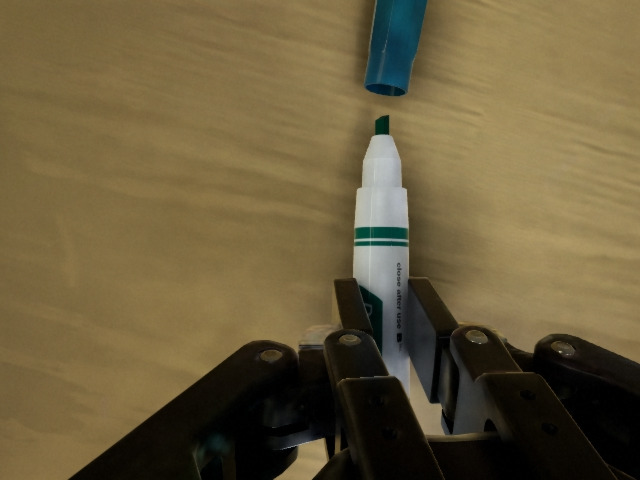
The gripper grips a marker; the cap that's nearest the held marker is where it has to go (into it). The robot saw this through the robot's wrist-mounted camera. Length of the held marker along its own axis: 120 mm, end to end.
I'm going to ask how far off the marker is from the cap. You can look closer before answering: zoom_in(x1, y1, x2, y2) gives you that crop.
zoom_in(310, 60, 450, 200)
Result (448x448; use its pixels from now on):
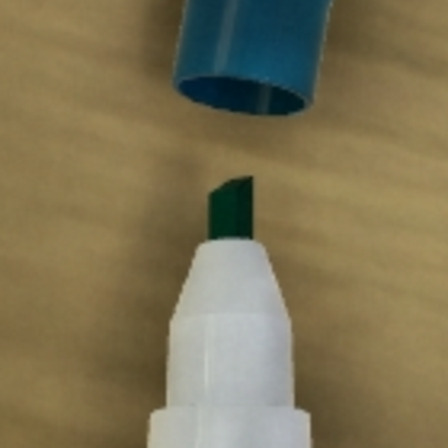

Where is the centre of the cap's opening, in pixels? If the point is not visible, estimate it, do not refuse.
(241, 96)

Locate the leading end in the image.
(235, 173)

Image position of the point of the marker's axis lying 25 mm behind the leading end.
(233, 421)

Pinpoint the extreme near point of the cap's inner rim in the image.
(244, 78)

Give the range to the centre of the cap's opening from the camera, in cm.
18.5 cm

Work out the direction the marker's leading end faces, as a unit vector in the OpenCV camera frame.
[0.02, -1.00, 0.06]

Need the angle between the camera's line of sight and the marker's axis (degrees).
74°

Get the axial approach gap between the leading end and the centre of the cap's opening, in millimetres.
8.4 mm

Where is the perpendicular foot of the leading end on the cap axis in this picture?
(227, 178)

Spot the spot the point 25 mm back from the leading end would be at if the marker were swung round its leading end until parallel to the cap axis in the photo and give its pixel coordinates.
(192, 420)

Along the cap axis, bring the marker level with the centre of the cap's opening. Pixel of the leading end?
(249, 90)

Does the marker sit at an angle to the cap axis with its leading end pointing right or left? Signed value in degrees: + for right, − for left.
-9

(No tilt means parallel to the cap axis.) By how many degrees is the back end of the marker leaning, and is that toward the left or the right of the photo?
9°, toward the right.

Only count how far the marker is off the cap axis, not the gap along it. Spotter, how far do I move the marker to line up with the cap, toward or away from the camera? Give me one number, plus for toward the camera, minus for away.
-2.6 mm

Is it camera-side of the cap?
Yes.
